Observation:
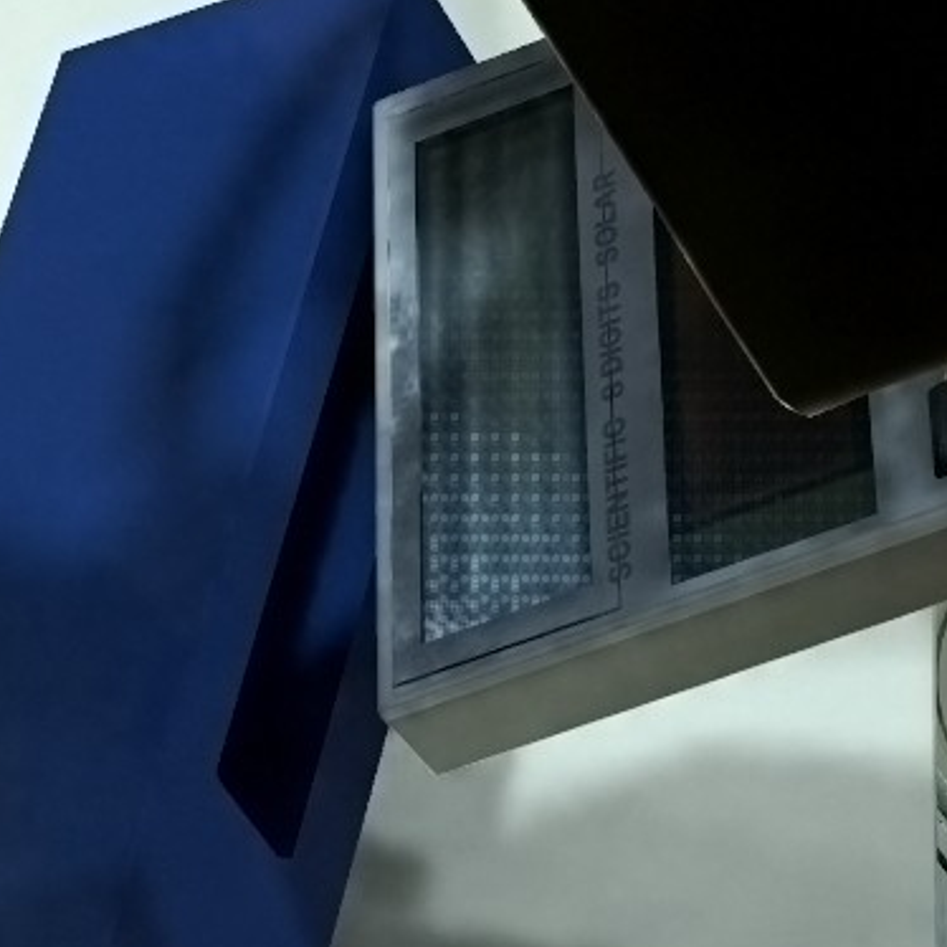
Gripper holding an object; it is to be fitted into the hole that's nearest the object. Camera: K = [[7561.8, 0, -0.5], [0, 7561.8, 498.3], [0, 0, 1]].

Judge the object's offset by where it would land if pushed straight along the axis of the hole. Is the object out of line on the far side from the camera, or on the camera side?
On the far side from the camera, 2.2 mm.
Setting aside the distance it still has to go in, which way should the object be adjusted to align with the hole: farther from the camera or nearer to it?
Nearer
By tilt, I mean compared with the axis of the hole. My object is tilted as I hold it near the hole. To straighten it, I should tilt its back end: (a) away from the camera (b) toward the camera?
b
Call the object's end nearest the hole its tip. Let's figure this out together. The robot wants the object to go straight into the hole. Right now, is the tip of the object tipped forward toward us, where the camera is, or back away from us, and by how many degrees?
Forward toward us, 9 degrees.
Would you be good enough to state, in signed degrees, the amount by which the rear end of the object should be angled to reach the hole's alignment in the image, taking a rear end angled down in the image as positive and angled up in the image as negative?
+4°
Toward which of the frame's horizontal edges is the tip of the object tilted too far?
Toward the bottom edge
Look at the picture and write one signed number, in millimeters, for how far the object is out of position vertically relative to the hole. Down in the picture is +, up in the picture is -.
-4.3 mm
